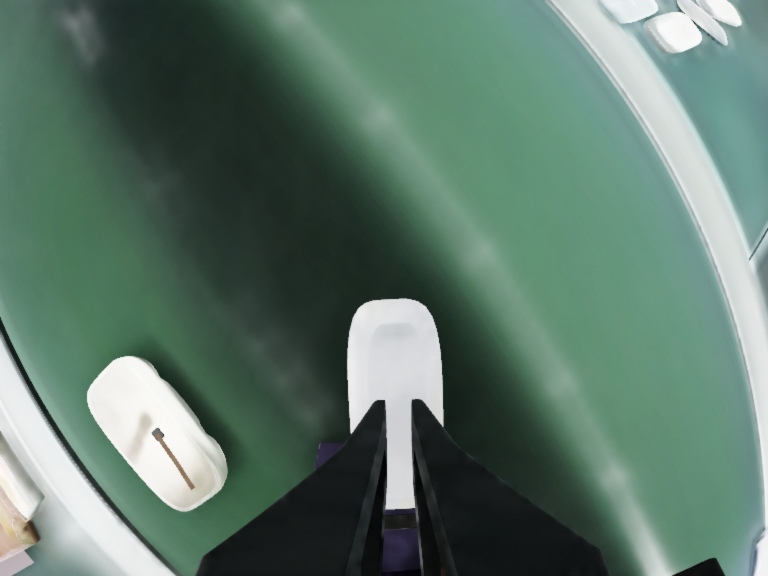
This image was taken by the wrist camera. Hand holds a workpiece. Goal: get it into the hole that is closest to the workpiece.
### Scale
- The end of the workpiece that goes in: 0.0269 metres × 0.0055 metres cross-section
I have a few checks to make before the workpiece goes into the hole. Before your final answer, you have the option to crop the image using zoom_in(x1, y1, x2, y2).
zoom_in(300, 206, 670, 576)
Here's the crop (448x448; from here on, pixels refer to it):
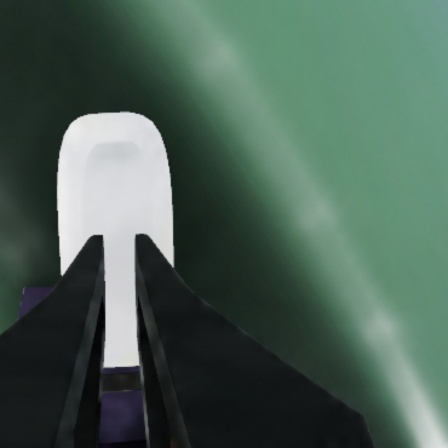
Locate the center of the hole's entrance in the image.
(122, 382)
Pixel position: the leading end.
(120, 365)
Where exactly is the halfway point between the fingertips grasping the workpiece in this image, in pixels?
(119, 253)
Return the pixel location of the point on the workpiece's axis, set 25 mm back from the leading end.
(117, 283)
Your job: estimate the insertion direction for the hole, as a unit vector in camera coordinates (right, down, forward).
[0.03, 1.00, 0.03]
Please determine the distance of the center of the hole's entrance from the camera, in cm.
13.4 cm
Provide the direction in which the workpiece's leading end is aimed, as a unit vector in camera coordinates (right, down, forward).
[0.03, 1.00, -0.05]
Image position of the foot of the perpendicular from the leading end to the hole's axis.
(122, 371)
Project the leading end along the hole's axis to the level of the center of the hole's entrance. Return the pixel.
(120, 376)
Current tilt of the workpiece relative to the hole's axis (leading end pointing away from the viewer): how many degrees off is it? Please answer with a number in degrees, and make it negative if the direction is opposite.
-4
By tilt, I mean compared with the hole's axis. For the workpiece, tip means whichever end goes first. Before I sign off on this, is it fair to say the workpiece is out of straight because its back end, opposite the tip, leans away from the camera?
Yes
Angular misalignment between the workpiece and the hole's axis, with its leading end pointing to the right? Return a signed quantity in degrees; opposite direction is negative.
1
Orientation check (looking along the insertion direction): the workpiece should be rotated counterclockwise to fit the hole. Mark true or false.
True
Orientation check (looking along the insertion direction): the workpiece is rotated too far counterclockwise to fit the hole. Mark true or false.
False
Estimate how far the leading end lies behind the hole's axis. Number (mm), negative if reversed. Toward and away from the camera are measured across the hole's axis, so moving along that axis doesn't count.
3
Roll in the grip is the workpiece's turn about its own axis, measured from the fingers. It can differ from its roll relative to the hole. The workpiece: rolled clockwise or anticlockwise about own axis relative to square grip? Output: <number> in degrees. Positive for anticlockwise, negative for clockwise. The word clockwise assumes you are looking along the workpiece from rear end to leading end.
1
